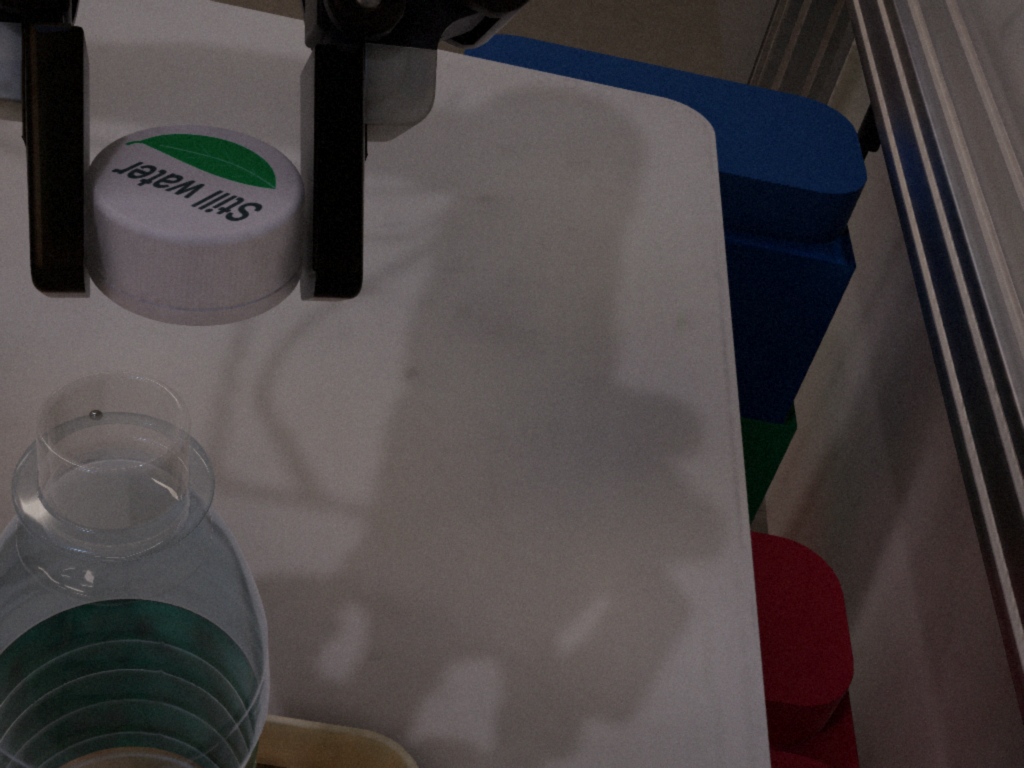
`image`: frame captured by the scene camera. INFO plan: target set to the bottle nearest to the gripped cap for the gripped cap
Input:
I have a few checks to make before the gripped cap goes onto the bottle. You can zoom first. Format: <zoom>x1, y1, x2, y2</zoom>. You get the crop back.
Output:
<zoom>0, 50, 510, 560</zoom>
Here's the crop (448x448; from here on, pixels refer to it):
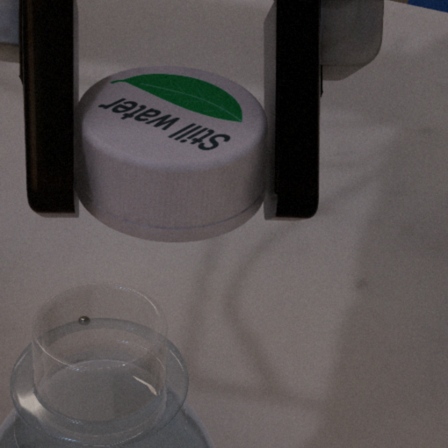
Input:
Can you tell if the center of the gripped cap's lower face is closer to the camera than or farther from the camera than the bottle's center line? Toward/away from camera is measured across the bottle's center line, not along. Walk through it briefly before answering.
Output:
Lower end at [172, 184], bottle at [100, 324]
Gap along the axis ≈ 34.1 mm
Pushed straight on, it lands at [167, 320]
Its miss has a component of 4.0 px farther from the camera
Scale that way ≈ 3.61 px/mm
Offset = 4.0 / 3.61 = 1.1 mm
Answer: farther
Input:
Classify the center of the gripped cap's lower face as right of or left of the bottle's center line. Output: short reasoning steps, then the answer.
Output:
Lower end at [172, 184], bottle at [100, 324]
Gap along the axis ≈ 34.1 mm
Pushed straight on, it lands at [167, 320]
Its miss has a component of 66.8 px right
Scale that way ≈ 5.3 px/mm
Offset = 66.8 / 5.3 = 12.6 mm
Answer: right
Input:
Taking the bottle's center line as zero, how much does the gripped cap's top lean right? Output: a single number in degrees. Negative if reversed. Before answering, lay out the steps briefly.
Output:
Lower end at [172, 184]
10 mm back along its center line: [173, 138]
If it were straight, that would be at [173, 139]
The difference has a component of 0.8 px left
At about 5.98 px/mm, that's 0.8 / 5.98 = 0.1 mm
Its top leans asin(0.1 / 10) = 1° that way, so its lower end points right
Answer: -1
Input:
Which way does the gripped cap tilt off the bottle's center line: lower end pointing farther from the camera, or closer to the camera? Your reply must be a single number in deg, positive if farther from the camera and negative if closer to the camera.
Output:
-2
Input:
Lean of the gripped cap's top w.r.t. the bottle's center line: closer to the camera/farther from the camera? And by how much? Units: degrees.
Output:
farther, 2 deg
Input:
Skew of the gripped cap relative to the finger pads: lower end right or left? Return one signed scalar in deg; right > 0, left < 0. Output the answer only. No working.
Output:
0
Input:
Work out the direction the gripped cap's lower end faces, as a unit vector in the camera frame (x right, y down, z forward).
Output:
[-0.17, 0.74, 0.65]
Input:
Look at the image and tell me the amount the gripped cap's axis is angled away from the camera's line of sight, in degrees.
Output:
53 deg
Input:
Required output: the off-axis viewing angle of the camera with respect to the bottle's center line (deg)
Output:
45 deg
